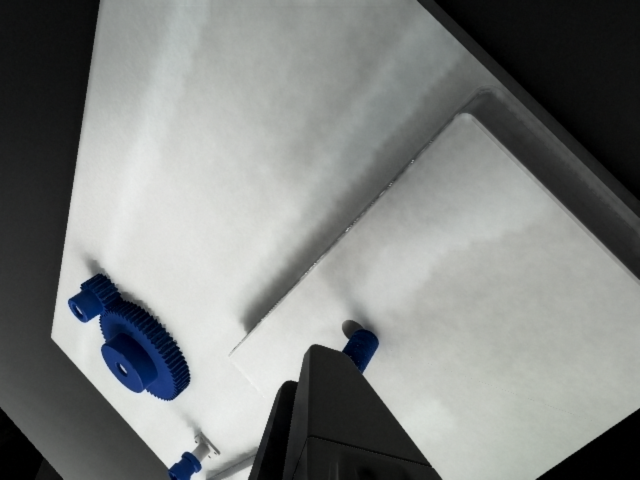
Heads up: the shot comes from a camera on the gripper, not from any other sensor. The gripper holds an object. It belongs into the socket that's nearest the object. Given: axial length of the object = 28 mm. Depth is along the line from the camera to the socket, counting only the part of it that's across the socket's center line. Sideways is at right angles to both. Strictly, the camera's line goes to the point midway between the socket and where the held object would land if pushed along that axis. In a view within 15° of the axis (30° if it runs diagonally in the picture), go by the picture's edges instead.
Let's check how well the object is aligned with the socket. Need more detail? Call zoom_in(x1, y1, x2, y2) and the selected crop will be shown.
zoom_in(310, 290, 410, 390)
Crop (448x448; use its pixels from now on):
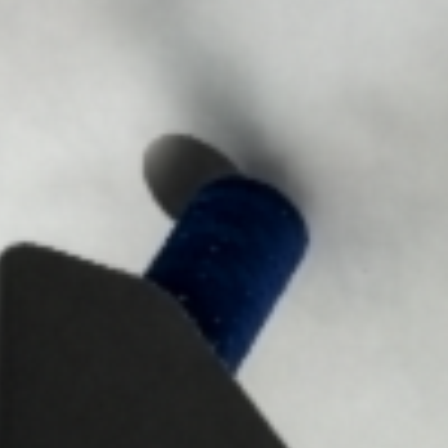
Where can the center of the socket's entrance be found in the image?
(198, 190)
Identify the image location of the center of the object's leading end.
(250, 224)
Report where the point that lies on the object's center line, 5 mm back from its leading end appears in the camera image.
(223, 268)
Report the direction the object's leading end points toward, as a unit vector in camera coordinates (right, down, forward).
[0.43, -0.41, 0.81]
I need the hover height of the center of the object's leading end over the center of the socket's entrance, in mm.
1.2 mm
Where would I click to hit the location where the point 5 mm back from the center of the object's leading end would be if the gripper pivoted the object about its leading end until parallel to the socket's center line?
(211, 271)
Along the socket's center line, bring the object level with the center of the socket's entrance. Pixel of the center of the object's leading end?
(259, 213)
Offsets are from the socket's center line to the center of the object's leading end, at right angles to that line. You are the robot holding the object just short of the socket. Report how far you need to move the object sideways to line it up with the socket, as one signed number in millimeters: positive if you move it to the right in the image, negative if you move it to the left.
-4.0 mm
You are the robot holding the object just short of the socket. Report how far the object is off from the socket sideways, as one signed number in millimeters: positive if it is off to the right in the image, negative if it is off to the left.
+4.0 mm
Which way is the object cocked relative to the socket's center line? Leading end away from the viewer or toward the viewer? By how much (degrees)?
away, 11 deg
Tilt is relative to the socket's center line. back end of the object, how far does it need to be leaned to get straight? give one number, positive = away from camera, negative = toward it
+11°
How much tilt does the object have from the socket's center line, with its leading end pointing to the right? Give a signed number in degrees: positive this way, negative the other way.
-5
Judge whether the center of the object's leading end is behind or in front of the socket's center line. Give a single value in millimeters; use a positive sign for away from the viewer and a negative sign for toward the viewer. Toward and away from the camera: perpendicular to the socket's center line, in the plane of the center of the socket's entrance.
-2.5
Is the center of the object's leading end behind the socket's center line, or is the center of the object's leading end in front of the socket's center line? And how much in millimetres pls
in front, 2.5 mm
